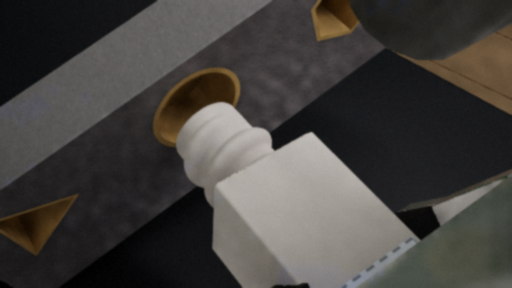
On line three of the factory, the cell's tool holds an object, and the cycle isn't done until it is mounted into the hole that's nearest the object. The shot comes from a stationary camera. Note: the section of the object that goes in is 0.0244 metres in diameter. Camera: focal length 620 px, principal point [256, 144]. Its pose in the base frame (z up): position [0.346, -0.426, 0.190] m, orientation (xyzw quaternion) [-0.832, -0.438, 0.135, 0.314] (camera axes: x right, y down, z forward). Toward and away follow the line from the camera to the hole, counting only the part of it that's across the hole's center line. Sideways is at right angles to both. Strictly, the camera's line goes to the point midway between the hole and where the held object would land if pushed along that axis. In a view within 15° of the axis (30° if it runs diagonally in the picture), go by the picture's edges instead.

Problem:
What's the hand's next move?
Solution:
Tilt the object's back end 2° toward the camera, pivoting on its leading end. Move the object 2.1 mm right and 3.0 mm away from the camera. Then slide it straight in.

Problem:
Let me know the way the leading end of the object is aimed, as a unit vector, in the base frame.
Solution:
[-1.00, -0.03, 0.03]

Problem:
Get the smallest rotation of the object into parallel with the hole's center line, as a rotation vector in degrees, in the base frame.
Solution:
[0, -1, -3]

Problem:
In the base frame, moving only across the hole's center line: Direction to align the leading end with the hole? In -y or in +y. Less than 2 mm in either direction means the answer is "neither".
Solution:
+y

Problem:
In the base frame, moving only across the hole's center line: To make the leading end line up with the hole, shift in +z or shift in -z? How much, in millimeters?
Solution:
1.9 mm -z

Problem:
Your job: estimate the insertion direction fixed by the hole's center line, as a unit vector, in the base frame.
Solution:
[-1.00, 0.02, 0.00]

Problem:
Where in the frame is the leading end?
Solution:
[205, 129]

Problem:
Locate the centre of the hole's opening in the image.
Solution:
[198, 108]

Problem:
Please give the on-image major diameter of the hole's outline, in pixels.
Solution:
90

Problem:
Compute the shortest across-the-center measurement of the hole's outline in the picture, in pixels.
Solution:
53

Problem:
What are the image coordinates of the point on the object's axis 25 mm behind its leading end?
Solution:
[259, 190]

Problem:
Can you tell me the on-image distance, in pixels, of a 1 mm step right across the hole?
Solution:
3.4

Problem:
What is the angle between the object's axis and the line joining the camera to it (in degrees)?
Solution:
58

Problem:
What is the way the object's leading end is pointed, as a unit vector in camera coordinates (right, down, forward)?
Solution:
[-0.60, -0.65, 0.47]

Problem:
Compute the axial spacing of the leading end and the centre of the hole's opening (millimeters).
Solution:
9.4

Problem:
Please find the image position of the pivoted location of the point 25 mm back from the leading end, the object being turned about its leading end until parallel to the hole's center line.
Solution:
[256, 191]

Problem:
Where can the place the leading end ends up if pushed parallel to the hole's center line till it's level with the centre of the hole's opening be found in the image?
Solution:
[188, 108]
